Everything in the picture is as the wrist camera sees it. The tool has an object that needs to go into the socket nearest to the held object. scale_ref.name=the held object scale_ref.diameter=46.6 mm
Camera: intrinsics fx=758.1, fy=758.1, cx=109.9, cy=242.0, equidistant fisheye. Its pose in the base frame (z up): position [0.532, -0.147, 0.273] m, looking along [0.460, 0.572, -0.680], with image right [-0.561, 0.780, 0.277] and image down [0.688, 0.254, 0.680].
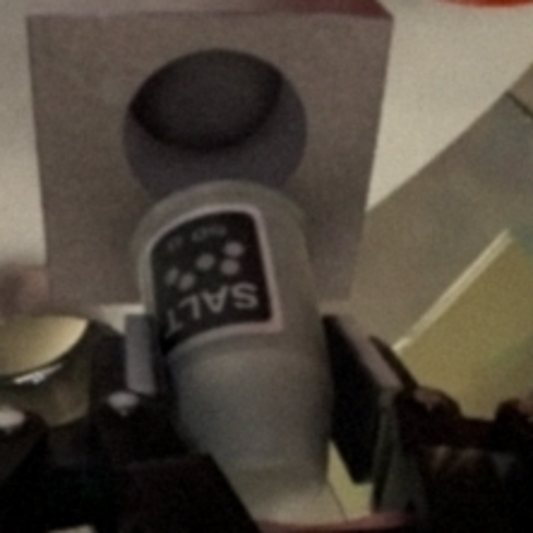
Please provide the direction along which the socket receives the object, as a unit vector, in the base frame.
[-0.02, 0.34, -0.94]
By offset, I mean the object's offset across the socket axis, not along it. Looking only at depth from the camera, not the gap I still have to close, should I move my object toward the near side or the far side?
Toward the near side.
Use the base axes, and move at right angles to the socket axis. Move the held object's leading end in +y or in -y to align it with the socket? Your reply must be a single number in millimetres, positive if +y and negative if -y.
-13.3
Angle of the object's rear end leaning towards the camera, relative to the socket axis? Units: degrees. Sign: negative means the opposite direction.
-7.9
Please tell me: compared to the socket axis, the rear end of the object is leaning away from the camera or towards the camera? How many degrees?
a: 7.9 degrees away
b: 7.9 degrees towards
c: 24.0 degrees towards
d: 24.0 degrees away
a
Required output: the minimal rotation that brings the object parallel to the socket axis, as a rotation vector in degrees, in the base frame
[6, -5, -2]
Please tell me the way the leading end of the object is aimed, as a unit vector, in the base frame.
[-0.12, 0.25, -0.96]
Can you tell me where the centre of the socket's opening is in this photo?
(215, 136)
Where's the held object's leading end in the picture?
(220, 249)
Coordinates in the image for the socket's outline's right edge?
(306, 119)
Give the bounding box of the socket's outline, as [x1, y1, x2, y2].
[122, 49, 307, 215]
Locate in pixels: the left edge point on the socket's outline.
(124, 155)
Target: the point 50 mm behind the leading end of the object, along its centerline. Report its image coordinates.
(246, 413)
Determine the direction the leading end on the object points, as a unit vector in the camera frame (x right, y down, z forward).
[-0.01, -0.67, 0.74]
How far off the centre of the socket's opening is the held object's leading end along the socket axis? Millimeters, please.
16.9 mm
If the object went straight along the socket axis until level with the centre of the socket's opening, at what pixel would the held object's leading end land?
(214, 213)
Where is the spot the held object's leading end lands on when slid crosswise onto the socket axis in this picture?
(222, 168)
